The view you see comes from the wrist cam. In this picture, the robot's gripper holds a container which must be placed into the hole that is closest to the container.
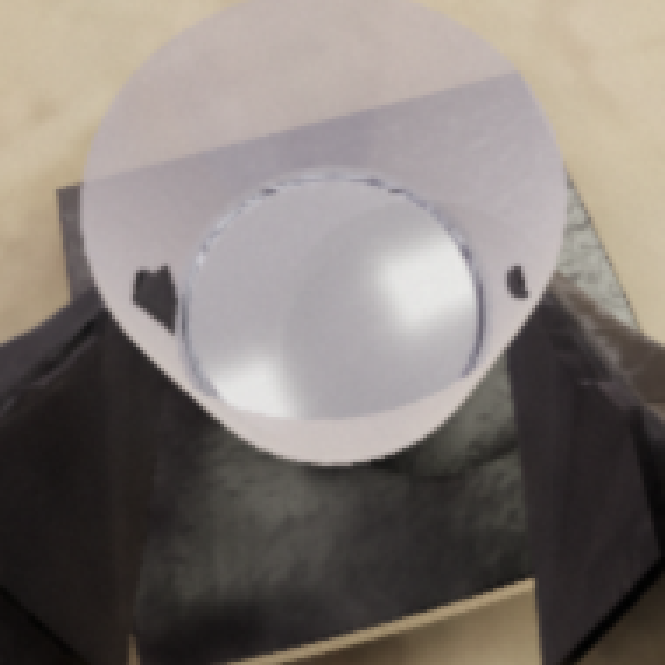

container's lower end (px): (333, 309)
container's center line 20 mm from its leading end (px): (329, 261)
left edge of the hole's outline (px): (275, 331)
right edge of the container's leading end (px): (492, 307)
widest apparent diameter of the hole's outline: 298 px
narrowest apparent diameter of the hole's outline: 274 px
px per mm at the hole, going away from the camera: 4.9
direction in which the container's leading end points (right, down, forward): [0.03, 0.53, 0.85]
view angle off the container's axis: 20.8°
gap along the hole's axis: 18.8 mm
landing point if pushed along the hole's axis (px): (338, 349)
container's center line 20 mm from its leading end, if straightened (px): (326, 255)
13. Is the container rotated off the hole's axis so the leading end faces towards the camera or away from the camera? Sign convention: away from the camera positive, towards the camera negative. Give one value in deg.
2.7
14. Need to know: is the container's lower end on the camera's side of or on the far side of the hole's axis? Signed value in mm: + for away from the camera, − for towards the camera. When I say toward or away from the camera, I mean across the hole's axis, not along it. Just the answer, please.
-3.7
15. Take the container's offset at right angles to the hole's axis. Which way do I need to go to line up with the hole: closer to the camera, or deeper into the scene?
Deeper into the scene.
